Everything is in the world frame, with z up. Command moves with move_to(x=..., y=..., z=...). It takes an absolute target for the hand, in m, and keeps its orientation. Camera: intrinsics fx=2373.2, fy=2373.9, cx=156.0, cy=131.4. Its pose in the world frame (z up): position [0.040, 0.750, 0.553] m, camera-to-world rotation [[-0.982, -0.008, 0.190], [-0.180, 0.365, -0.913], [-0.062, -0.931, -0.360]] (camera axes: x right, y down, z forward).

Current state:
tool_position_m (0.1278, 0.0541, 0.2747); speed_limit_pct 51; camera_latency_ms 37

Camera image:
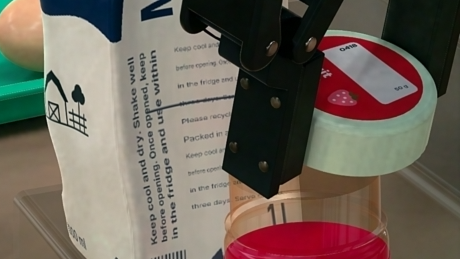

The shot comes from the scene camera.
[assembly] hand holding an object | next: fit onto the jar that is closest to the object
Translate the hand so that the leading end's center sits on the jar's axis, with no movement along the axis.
move_to(x=0.1385, y=0.0668, z=0.2747)
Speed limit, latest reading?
51%
